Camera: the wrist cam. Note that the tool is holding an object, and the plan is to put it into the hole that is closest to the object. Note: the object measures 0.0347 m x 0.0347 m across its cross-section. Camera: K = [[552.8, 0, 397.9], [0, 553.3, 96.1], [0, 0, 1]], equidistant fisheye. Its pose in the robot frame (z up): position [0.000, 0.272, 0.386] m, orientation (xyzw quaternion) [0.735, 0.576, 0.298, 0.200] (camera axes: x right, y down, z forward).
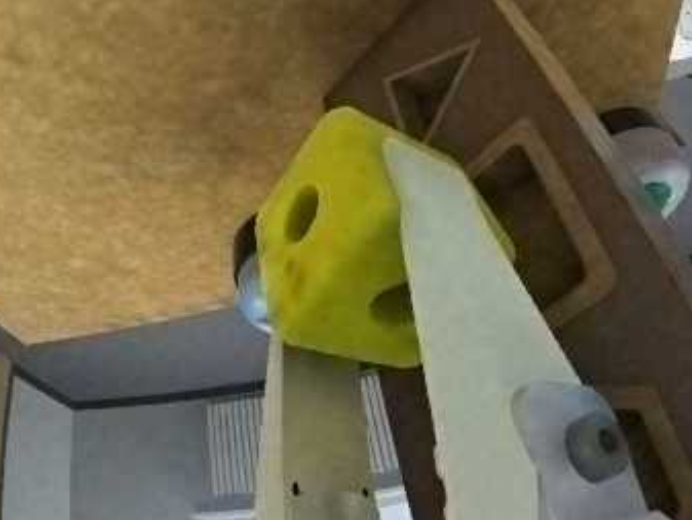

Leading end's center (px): [440, 263]
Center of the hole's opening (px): [486, 253]
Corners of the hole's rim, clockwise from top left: [407, 234], [519, 138], [591, 277], [448, 370]
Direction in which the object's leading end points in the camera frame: [0.77, 0.42, 0.48]
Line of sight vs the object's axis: 50.1°
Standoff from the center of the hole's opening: 8.3 mm
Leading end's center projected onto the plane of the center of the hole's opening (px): [465, 271]
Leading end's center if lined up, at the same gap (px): [461, 245]
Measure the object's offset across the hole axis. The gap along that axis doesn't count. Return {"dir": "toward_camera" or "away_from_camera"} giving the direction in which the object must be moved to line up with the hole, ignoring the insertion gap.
{"dir": "toward_camera"}
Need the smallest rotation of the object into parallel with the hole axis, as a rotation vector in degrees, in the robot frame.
[-2, 3, -3]
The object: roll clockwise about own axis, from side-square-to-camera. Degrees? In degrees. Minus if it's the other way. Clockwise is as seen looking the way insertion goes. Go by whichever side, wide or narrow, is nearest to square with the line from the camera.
+32.2
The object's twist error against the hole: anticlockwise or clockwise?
The twist error is anticlockwise.
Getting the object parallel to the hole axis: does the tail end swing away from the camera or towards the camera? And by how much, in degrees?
Towards, 4.9°
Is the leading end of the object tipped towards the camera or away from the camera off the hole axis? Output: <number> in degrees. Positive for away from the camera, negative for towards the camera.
-4.9
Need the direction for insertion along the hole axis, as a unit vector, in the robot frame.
[0.79, 0.62, 0.00]
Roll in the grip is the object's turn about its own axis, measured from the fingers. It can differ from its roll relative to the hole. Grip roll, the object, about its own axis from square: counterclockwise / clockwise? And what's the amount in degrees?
Counterclockwise, 12.4°
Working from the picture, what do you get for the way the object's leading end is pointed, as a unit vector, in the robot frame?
[0.75, 0.66, 0.07]
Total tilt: 5.0°
